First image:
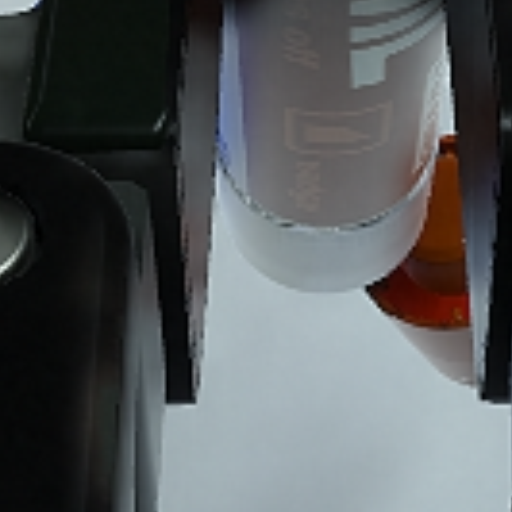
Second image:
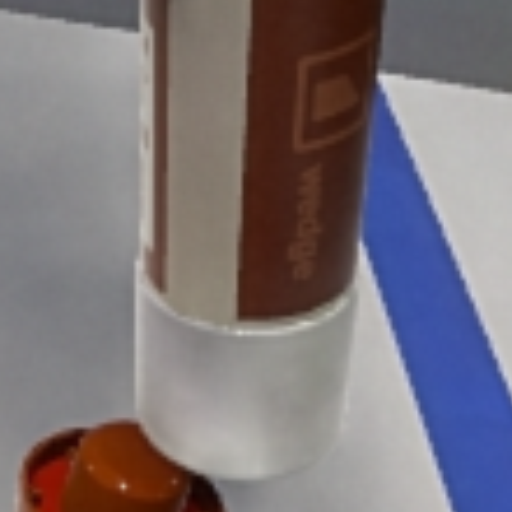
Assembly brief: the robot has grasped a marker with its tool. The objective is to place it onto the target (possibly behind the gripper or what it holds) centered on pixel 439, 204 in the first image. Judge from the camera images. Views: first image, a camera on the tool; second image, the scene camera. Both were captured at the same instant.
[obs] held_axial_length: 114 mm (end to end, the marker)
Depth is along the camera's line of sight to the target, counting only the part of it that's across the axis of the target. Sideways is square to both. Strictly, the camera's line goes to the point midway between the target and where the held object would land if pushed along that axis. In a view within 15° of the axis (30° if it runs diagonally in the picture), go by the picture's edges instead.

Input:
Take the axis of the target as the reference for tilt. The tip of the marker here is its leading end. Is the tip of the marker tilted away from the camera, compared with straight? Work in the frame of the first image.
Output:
Yes
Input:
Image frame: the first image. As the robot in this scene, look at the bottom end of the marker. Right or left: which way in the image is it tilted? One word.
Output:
left
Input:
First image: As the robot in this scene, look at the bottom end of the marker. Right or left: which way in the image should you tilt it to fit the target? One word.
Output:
right
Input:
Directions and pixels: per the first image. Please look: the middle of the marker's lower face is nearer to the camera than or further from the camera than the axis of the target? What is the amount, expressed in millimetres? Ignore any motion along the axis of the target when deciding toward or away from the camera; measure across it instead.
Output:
further, 4 mm
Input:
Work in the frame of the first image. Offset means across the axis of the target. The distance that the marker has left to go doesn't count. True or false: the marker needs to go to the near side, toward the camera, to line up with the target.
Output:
True
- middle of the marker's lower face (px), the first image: (324, 195)
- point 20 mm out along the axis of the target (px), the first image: (394, 100)
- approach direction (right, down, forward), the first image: [0.17, 0.51, 0.84]
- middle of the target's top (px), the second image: (139, 451)
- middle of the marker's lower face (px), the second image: (239, 412)
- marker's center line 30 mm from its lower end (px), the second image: (253, 127)
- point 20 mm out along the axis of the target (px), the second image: (202, 268)
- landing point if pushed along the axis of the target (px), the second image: (230, 435)
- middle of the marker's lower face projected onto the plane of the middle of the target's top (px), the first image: (331, 208)
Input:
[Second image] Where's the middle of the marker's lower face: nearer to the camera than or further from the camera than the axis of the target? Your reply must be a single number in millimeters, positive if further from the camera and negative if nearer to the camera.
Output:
7
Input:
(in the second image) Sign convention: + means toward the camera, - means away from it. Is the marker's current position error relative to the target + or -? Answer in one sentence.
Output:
The error is -.
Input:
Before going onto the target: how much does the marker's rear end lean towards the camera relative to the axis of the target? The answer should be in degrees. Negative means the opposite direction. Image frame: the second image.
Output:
7
